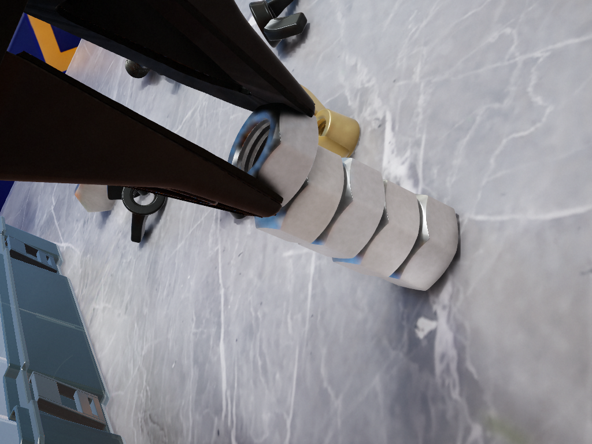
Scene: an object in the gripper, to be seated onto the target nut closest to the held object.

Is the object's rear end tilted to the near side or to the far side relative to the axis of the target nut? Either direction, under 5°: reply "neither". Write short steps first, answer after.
Leading end at (291, 164)
10 mm back along its center line: (256, 147)
If it were straight, that would be at (256, 148)
The difference has a component of 0.1 px to the far side
At about 1.61 px/mm, that's 0.1 / 1.61 = 0.1 mm
Its rear end leans asin(0.1 / 10) = 1° that way, so its leading end points to the near side
Answer: neither
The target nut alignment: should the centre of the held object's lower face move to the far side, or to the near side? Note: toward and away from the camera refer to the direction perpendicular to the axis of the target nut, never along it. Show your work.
Leading end at (291, 164), target nut at (277, 182)
Gap along the axis ≈ 1.3 mm
Pushed straight on, it lands at (295, 166)
Its miss has a component of 9.6 px to the near side
Scale that way ≈ 1.72 px/mm
Offset = 9.6 / 1.72 = 5.6 mm
Answer: far side
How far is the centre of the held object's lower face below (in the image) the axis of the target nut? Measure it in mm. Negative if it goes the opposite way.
-5.4
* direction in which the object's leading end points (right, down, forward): [0.82, 0.37, 0.44]
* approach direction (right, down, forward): [0.82, 0.36, 0.45]
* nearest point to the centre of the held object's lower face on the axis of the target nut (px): (273, 180)
